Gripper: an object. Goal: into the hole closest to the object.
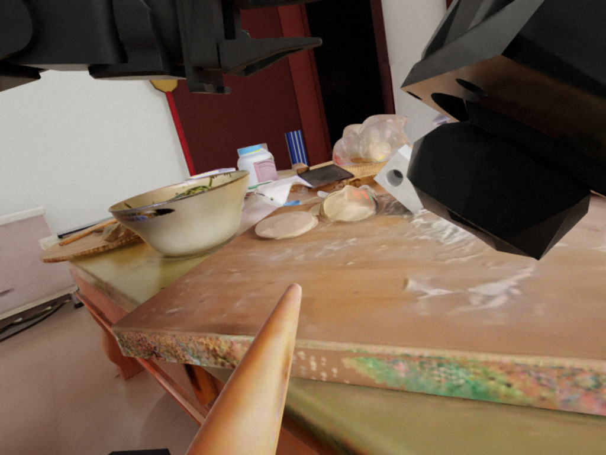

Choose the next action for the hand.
Tilt the object's rear end 12° left and 9° up in the image, pivoting on its leading end. Then slide it straight in.

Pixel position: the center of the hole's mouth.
(394, 178)

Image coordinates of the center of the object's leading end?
(296, 286)

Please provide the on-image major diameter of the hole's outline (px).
18 px

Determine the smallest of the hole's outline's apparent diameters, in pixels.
17 px

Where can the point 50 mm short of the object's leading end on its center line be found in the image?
(254, 395)

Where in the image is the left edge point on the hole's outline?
(385, 177)

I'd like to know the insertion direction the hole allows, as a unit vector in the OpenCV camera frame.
[0.44, -0.35, 0.83]

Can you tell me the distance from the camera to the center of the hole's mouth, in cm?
33.2 cm

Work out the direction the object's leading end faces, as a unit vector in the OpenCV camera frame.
[0.24, -0.52, 0.82]

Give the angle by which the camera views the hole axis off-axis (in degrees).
17°

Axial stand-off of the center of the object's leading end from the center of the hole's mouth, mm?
Unclear at this size: probably 185 to 219 mm. A closer look would settle it.

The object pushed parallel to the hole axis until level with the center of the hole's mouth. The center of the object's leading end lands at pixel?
(394, 178)

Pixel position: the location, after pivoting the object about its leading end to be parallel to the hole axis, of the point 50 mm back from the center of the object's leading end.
(221, 367)

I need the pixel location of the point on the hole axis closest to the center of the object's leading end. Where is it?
(295, 285)

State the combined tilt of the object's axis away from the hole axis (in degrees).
15°
